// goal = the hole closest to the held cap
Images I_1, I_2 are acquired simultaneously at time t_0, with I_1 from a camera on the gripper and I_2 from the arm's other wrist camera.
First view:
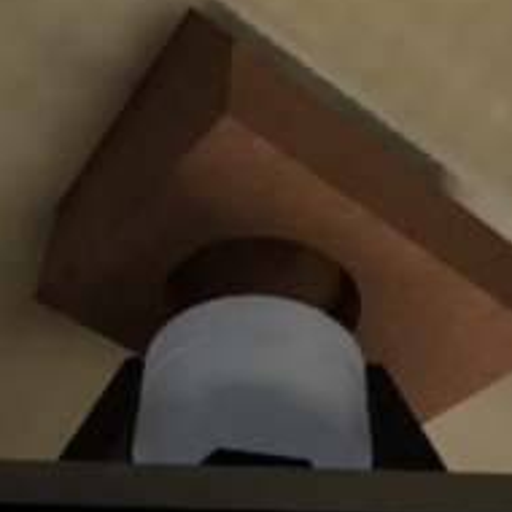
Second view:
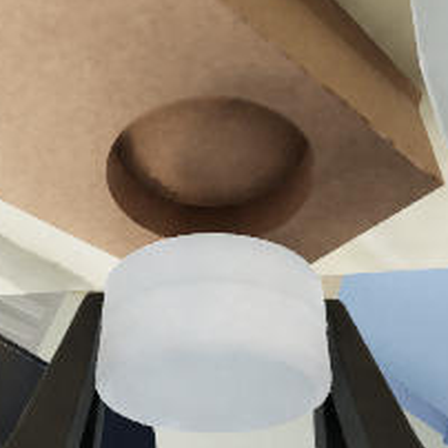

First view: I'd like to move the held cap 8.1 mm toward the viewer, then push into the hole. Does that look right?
Not yet. That move goes the wrong way. Swing the held cap's back end 4° away from the viewer, pivoting on its leading end. Shift the held cap 8.1 mm away from the viewer. Then slide it straight in.

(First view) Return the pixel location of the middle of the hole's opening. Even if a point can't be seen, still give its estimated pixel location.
(260, 308)

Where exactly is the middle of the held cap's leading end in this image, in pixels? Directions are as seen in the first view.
(254, 373)

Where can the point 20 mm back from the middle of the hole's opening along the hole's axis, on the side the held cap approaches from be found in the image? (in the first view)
(257, 387)

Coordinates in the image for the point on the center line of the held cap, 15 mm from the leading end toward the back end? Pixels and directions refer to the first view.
(252, 441)

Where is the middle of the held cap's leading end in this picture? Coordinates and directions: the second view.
(213, 294)

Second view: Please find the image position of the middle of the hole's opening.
(211, 179)

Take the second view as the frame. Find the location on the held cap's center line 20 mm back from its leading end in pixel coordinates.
(213, 396)

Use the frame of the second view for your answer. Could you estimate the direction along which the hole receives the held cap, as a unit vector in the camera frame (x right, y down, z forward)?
[-0.01, -0.74, 0.68]

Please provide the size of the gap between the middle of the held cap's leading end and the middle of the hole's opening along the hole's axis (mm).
22.7 mm

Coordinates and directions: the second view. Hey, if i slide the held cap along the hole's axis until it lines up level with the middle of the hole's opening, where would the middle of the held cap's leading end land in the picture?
(212, 206)

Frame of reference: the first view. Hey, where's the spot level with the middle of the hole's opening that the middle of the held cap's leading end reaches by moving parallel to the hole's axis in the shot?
(257, 281)

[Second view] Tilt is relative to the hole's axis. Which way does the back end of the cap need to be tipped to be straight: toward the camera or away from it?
The back end needs to be tipped toward the camera.
